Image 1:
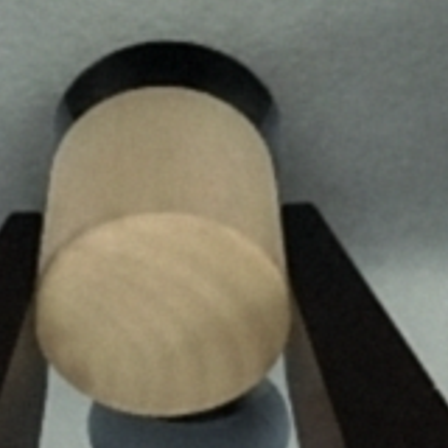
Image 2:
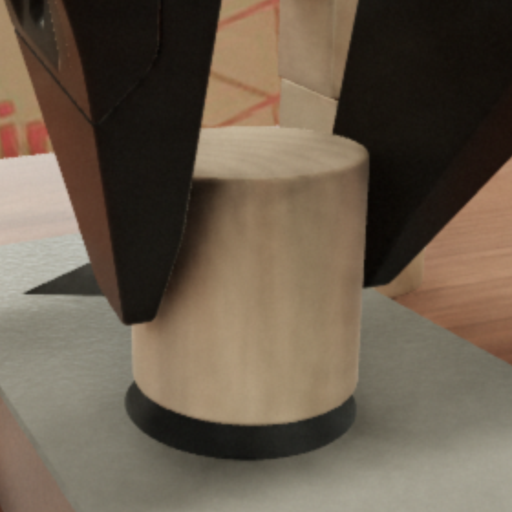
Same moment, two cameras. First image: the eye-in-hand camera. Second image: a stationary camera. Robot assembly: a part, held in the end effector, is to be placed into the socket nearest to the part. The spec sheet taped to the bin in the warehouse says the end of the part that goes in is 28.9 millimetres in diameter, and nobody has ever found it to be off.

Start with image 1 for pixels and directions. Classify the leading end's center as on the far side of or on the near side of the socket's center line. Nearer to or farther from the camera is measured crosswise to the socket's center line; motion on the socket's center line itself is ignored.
far side

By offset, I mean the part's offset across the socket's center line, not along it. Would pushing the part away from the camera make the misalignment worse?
Yes

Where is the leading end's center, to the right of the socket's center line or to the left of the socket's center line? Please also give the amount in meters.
0.0005 m left
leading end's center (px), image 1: (162, 182)
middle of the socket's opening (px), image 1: (166, 144)
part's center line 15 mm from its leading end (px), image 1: (162, 248)
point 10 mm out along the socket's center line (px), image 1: (166, 186)
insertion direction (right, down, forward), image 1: [0.04, -0.54, 0.84]
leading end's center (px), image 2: (242, 374)
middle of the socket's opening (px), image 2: (238, 400)
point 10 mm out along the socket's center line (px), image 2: (239, 332)
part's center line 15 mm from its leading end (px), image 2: (245, 266)
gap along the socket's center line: 0.0051 m
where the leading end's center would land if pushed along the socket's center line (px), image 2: (242, 409)
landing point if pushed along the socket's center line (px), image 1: (162, 160)
